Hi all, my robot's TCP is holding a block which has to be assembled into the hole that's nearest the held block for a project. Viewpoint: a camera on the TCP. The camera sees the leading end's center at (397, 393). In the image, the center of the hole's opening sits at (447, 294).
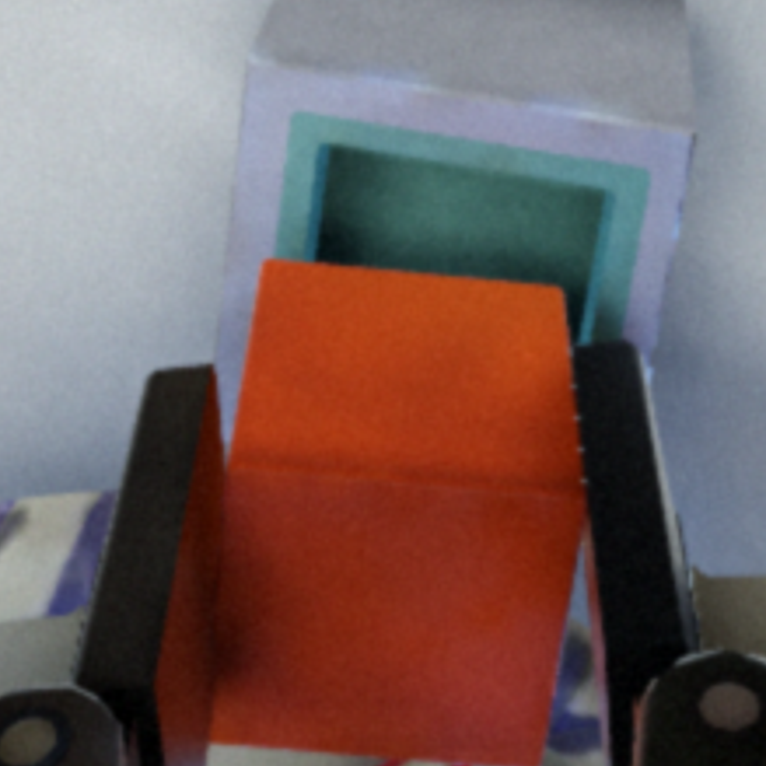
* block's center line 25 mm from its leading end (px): (391, 584)
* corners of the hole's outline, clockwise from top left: (318, 141), (617, 190), (572, 442), (287, 392)
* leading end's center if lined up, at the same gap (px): (440, 339)

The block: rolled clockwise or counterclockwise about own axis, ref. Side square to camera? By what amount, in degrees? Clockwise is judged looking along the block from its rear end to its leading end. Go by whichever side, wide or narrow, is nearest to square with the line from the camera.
clockwise, 5°

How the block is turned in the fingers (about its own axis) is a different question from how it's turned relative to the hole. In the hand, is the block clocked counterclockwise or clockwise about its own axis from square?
clockwise

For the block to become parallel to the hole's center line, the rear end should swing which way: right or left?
left

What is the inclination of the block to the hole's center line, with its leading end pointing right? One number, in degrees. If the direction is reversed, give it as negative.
-6

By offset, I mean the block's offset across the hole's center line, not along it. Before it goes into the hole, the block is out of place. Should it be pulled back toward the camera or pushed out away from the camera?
Pulled back

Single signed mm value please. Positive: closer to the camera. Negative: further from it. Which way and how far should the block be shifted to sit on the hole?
7

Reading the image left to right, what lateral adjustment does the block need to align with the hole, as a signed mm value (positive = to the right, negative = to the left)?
+3 mm

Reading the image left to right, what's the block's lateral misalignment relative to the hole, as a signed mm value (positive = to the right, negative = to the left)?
-3 mm
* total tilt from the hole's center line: 6°
